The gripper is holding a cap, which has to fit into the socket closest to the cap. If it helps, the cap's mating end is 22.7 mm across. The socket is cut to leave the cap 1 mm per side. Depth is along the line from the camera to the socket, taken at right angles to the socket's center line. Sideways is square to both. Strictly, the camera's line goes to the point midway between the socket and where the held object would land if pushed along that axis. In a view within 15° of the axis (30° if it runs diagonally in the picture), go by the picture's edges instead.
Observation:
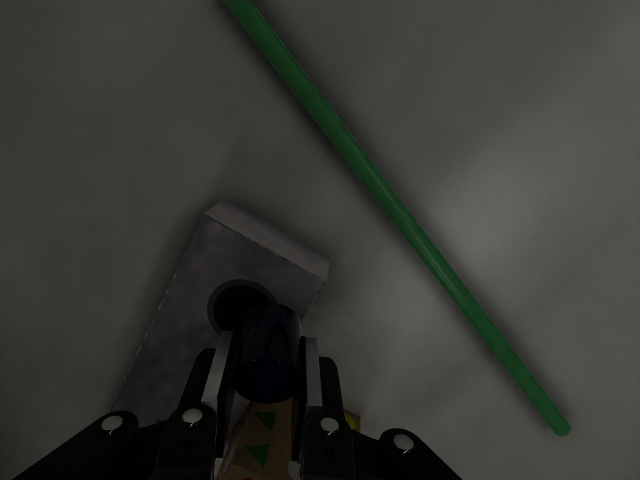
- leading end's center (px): (271, 324)
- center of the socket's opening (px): (243, 313)
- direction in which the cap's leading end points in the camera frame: [-0.05, -0.56, 0.83]
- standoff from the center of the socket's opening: 6.7 mm
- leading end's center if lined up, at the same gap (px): (239, 322)
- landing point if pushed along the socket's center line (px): (274, 316)
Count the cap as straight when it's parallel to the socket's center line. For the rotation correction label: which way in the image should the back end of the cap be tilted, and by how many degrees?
Left, 13.6°
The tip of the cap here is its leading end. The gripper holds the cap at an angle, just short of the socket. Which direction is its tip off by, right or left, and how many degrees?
Left, 13.6 degrees
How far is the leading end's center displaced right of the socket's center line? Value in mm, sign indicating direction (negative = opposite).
11.5
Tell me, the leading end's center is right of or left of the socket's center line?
right
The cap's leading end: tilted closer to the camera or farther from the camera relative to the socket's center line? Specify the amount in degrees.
11.1° closer
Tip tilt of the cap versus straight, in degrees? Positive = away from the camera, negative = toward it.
-11.1°
